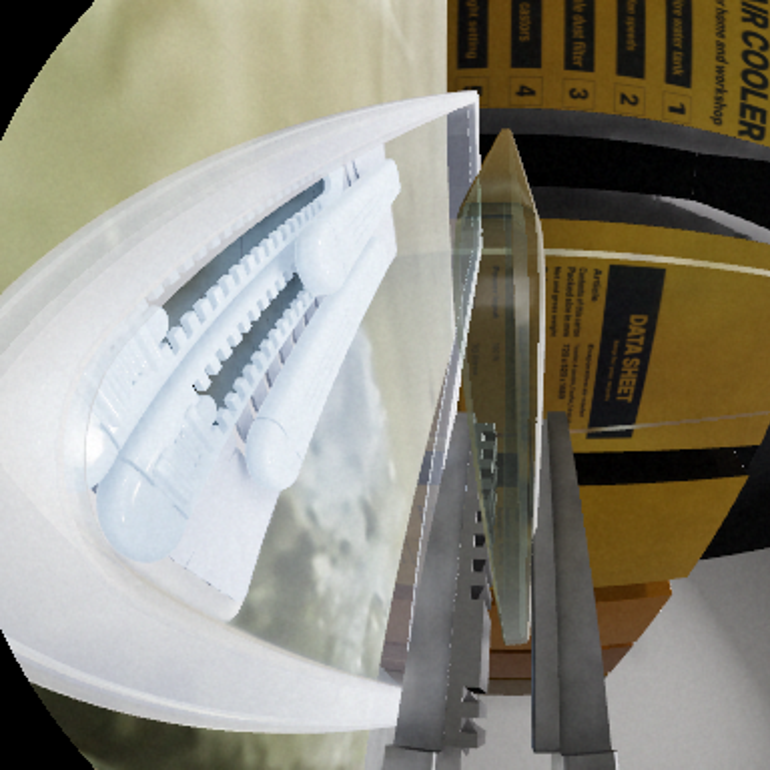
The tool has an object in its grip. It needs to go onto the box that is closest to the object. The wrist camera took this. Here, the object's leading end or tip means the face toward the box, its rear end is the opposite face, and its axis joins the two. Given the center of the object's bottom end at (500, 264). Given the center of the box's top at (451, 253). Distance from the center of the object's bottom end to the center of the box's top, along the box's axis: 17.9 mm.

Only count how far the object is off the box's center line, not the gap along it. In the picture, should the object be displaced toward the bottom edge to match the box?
No

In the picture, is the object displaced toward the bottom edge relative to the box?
Yes

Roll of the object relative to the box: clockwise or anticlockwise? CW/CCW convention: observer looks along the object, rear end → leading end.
clockwise

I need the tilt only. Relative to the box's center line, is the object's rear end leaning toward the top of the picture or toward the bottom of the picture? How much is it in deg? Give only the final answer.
up, 1.8°

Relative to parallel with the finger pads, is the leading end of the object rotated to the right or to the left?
left

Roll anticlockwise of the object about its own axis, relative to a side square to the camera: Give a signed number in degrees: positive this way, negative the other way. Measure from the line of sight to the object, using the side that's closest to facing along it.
21.2

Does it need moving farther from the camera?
No.

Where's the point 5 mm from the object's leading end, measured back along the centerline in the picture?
(511, 263)

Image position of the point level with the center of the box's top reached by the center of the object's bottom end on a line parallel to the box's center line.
(461, 264)

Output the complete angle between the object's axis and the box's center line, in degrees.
1.8°
